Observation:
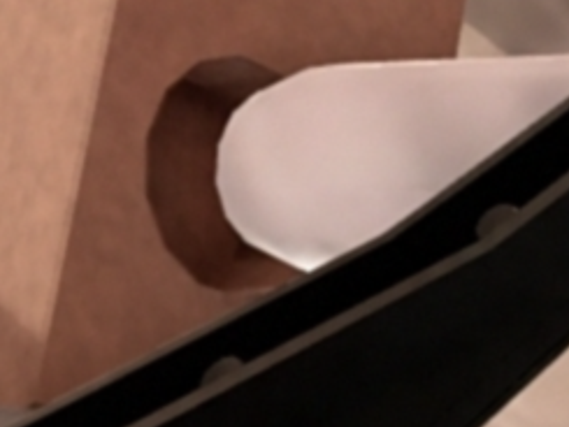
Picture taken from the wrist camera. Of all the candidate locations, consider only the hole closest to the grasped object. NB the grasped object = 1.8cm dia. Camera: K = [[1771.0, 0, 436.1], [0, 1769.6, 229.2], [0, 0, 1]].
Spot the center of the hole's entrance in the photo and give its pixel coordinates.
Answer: x=239, y=175

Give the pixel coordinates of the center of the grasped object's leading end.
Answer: x=277, y=170

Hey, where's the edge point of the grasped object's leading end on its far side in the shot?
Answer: x=337, y=163

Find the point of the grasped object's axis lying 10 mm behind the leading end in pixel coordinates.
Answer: x=360, y=171

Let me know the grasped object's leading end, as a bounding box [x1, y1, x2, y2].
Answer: [213, 86, 336, 253]

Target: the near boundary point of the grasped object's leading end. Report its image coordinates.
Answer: x=212, y=178

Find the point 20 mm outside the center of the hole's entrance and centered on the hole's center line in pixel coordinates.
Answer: x=403, y=156

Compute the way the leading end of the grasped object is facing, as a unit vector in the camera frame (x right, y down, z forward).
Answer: [-0.75, -0.03, 0.66]

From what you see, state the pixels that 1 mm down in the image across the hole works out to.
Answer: 11.3

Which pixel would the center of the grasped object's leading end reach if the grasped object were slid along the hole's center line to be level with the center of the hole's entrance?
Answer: x=235, y=175

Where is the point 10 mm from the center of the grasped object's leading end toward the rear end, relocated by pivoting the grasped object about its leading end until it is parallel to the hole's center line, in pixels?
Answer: x=359, y=160

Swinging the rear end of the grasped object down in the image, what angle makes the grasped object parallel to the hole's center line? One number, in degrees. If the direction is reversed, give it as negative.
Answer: -5
